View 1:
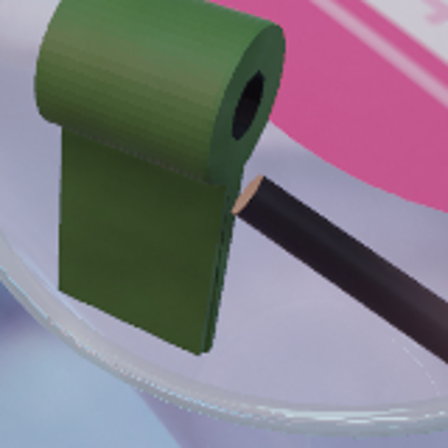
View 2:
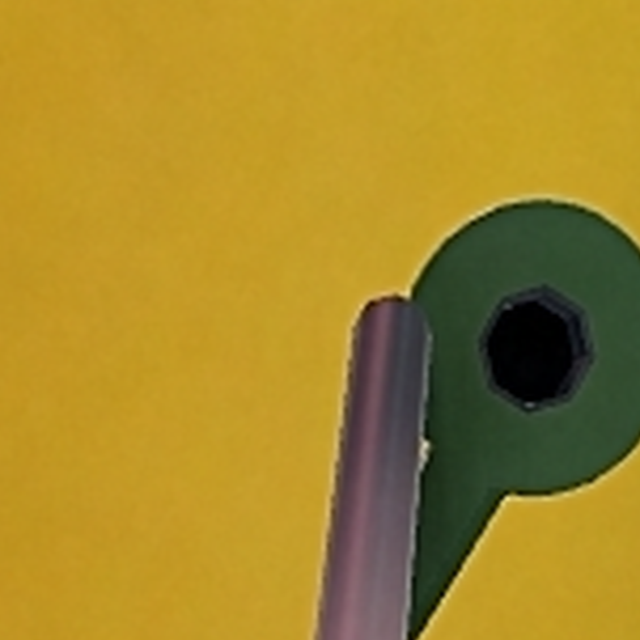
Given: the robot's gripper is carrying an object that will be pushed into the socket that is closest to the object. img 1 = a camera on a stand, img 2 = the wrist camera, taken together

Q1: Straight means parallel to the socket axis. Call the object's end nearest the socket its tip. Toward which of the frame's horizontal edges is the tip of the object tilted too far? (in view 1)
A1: Toward the top edge

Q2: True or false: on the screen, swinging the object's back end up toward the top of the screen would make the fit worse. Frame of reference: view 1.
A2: False

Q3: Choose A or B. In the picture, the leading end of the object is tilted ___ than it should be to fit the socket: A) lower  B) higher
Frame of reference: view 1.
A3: B

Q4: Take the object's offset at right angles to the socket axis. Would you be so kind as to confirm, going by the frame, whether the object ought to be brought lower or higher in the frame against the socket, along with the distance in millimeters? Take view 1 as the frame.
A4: Higher, 8.0 mm

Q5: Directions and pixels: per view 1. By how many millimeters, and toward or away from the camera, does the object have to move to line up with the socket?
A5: 4.5 mm away from the camera.

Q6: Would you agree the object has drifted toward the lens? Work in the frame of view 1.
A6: Yes

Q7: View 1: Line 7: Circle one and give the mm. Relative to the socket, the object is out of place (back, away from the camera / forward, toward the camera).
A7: Forward, toward the camera, 4.5 mm

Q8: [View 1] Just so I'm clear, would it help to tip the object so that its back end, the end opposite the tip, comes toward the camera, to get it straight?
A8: Yes

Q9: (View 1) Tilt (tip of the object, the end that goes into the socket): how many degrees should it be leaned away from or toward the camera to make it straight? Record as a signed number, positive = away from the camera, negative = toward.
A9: 27°
